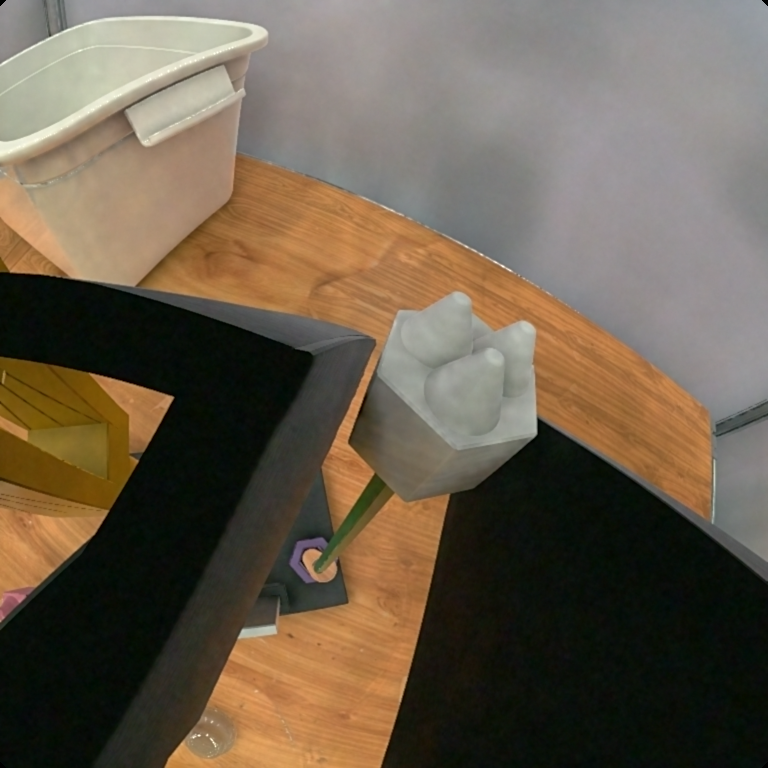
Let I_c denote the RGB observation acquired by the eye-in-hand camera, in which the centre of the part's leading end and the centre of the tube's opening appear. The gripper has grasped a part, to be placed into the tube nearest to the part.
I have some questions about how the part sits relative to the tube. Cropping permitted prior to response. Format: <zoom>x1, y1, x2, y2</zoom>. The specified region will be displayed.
<zoom>260, 530, 360, 630</zoom>
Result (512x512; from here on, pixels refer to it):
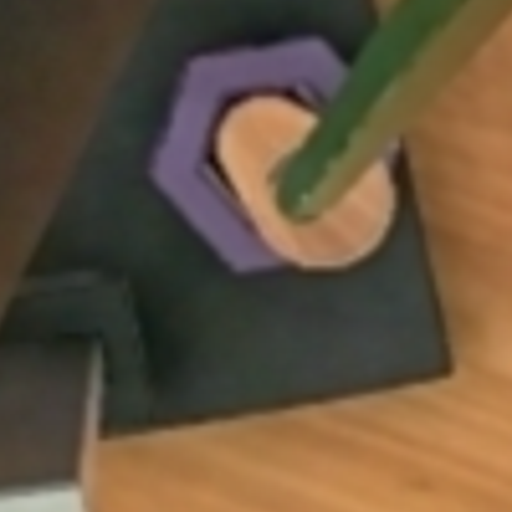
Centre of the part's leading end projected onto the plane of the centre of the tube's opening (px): (294,198)

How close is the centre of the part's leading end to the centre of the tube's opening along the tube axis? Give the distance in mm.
Hard to tell when looking along the axis: about 0 to 10 mm. A look from the side would settle it.
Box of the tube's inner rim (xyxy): [262, 141, 381, 256]

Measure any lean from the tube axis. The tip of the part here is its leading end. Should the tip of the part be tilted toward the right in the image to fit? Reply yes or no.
yes

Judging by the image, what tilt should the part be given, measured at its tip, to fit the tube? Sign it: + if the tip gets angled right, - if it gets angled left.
1.6°
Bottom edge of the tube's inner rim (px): (321,256)
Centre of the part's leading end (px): (297,202)
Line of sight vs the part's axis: 10.8 deg
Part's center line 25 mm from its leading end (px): (335,155)
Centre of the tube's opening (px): (322,198)

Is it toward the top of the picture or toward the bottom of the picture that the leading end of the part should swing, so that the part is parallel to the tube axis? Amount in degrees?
14.0 deg up

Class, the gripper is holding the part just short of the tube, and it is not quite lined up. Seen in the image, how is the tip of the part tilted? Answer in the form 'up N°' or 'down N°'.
down 14.0°
